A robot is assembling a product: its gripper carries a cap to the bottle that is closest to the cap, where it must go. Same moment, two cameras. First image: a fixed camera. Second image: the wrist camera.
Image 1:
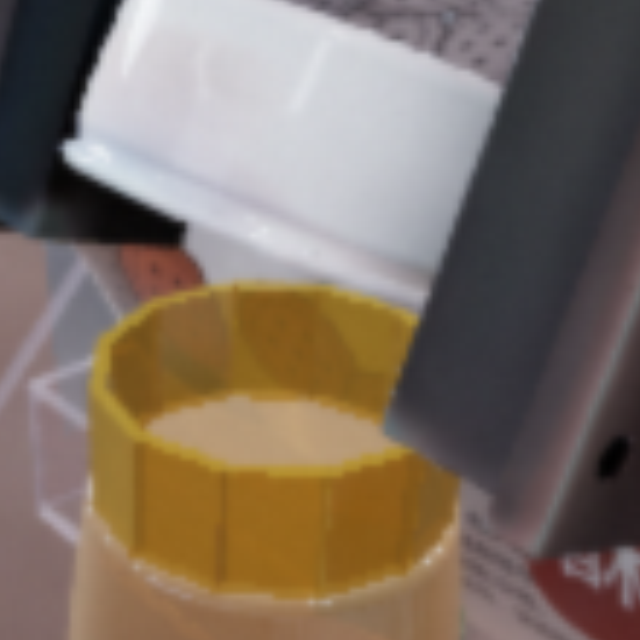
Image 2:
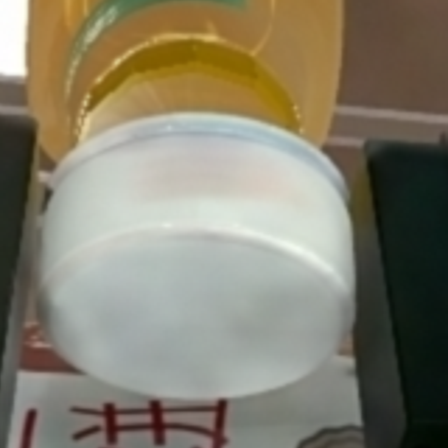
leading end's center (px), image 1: x=276, y=241
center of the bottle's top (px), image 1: x=276, y=369
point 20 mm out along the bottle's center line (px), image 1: x=289, y=157
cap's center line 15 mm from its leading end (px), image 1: x=351, y=69
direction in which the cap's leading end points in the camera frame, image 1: [-0.36, 0.90, 0.26]
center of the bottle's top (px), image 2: x=189, y=177
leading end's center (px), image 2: x=197, y=211
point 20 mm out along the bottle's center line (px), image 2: x=192, y=237
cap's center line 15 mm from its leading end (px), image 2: x=195, y=311
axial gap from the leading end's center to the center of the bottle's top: 0.0123 m
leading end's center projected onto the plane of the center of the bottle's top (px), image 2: x=195, y=176
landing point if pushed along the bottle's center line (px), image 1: x=268, y=366
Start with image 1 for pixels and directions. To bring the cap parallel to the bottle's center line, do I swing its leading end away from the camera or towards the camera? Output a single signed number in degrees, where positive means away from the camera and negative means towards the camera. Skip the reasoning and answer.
23
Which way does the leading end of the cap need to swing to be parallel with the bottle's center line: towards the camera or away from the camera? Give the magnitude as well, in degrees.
away, 23°
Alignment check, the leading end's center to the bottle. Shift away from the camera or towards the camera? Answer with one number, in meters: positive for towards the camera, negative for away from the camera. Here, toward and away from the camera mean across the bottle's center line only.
0.0004
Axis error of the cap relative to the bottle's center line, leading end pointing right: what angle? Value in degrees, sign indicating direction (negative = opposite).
-20
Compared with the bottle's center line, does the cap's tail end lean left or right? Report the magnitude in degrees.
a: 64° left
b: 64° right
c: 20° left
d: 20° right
d
